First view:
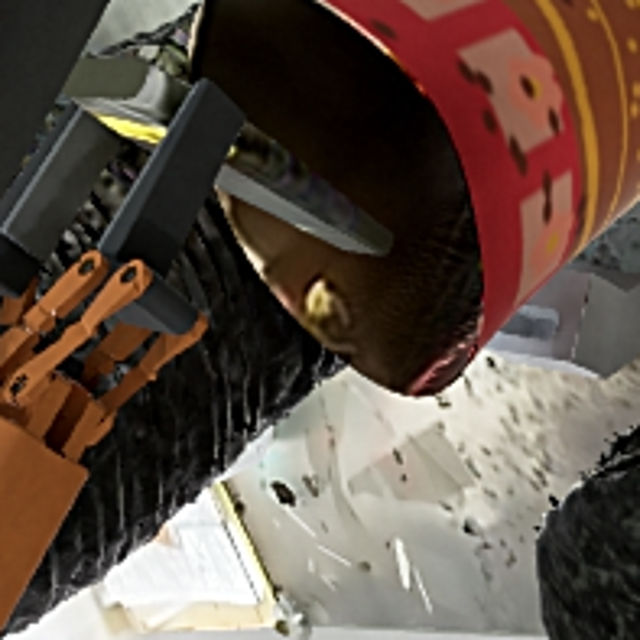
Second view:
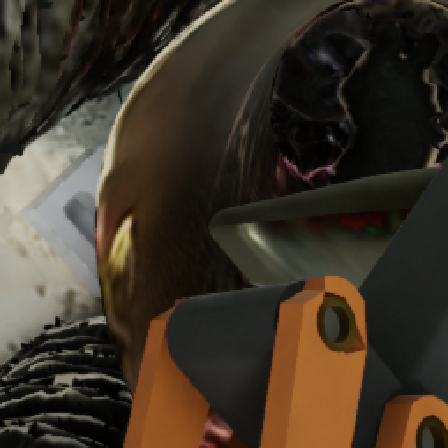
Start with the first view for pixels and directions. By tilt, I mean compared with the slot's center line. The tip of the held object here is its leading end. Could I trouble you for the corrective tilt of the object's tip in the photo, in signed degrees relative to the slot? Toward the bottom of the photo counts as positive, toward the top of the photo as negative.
-3.7°
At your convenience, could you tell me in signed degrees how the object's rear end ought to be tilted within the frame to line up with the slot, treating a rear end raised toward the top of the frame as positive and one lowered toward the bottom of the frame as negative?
-3.7°
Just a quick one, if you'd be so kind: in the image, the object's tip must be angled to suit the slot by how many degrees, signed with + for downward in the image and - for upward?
-3.7°
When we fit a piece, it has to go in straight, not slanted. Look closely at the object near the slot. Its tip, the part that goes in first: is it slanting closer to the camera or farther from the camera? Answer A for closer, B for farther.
B
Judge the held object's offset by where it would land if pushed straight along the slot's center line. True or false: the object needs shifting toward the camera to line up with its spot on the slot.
False
